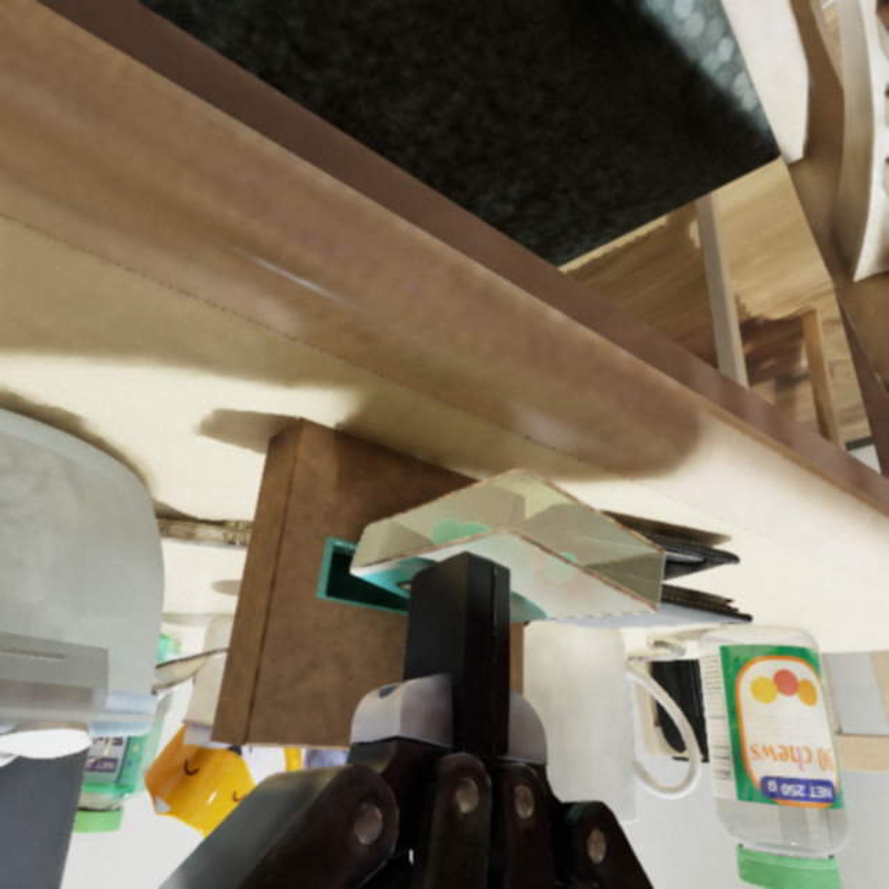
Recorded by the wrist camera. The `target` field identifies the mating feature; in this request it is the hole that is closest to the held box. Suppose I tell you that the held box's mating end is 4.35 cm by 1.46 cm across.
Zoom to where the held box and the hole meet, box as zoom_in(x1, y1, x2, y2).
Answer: zoom_in(120, 310, 670, 860)
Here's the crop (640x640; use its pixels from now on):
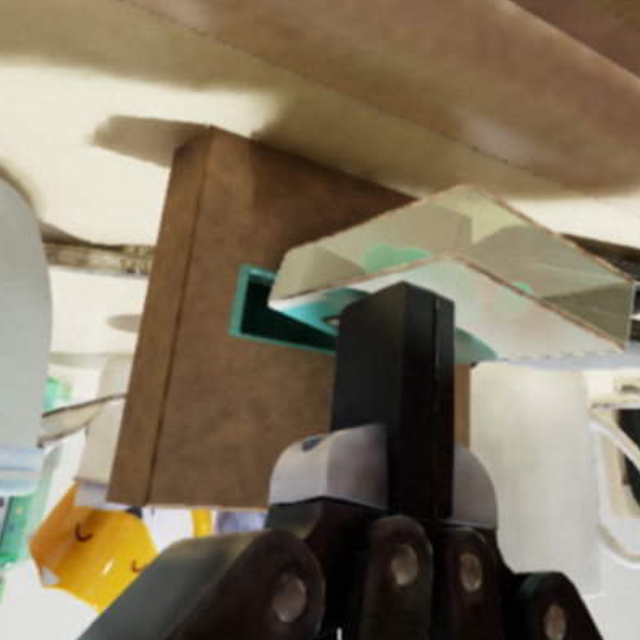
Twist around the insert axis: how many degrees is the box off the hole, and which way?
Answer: 12°, clockwise
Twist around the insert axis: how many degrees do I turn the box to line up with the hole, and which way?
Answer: 12°, counterclockwise
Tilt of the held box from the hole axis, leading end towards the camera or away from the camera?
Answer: Away
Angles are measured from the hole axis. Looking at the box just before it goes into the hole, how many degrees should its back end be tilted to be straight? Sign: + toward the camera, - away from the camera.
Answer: -6°
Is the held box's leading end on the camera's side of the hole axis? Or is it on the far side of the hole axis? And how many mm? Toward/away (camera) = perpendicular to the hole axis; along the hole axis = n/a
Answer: Far side, 4.6 mm
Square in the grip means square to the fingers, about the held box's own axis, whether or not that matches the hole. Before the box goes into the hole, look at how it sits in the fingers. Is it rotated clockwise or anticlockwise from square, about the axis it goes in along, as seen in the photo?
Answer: It's rotated clockwise from square.
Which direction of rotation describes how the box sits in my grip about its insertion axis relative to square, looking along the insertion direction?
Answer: Clockwise
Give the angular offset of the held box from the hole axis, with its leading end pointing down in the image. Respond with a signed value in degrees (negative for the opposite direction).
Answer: 0
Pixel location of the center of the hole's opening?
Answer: (321, 317)
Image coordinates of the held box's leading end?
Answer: (348, 310)
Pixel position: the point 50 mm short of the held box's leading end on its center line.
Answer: (479, 281)
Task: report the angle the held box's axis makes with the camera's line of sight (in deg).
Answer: 31 deg
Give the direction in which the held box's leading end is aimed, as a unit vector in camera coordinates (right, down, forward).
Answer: [-0.54, 0.28, 0.79]
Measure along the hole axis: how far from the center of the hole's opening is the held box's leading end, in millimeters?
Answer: 5.4 mm
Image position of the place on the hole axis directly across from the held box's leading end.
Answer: (334, 314)
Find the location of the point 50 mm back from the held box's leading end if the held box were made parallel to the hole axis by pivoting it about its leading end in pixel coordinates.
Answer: (496, 275)
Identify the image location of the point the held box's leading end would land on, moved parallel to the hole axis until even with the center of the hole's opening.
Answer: (336, 313)
